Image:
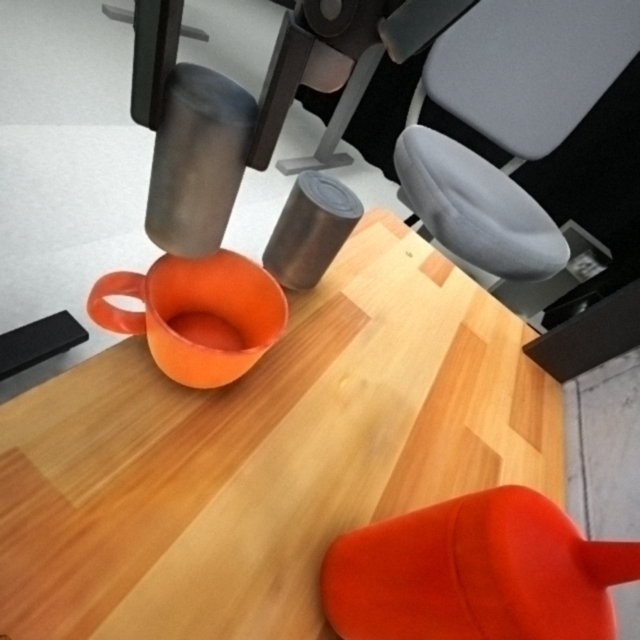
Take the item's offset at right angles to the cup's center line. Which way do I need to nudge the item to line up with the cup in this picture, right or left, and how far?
Right, 20.5 mm
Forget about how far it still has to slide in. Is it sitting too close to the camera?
No
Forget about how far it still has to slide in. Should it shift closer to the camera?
Yes
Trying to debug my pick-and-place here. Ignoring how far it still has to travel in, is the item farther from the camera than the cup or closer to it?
Farther
